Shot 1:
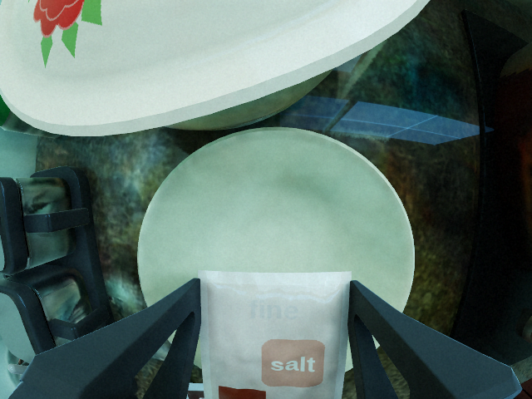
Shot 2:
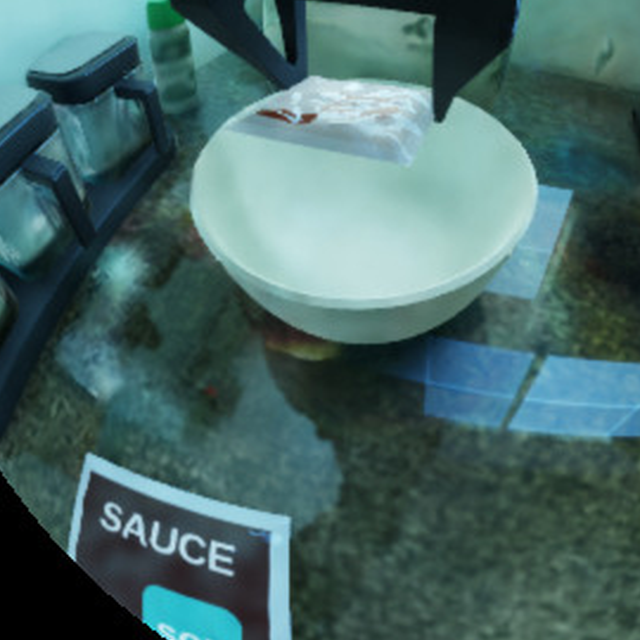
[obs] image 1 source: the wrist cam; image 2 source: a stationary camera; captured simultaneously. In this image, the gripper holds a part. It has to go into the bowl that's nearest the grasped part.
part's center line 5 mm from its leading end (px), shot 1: (273, 355)
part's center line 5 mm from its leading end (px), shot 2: (346, 98)
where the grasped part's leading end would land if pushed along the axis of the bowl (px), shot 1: (275, 314)
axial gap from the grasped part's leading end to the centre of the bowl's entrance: 34 mm
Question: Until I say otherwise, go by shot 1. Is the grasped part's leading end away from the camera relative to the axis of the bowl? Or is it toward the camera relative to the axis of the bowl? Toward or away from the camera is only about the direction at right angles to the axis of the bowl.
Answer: away
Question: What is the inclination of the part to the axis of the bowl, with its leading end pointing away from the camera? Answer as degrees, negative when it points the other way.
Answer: +11.3
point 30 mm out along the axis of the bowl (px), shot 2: (361, 96)
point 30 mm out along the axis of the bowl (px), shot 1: (273, 308)
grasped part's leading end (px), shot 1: (273, 350)
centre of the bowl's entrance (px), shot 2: (362, 155)
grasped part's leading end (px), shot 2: (345, 111)
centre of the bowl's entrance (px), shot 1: (274, 282)
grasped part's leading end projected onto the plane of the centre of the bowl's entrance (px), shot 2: (348, 182)
